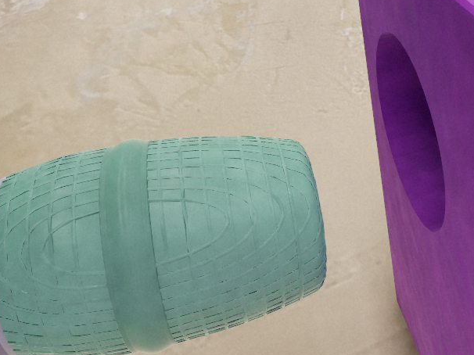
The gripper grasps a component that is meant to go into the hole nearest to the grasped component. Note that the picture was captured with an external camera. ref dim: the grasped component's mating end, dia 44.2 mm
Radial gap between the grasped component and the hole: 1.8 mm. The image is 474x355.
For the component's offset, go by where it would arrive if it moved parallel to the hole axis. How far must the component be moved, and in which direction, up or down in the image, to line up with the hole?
12.6 mm up
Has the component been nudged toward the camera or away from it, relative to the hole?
Away from it
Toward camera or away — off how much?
8.0 mm away from the camera.
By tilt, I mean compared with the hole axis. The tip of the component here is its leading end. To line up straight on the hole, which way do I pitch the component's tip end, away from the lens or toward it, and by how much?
Toward the lens, 5°
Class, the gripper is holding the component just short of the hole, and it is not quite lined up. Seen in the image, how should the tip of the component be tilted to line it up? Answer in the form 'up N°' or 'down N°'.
up 5°
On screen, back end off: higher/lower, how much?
Higher, 5°
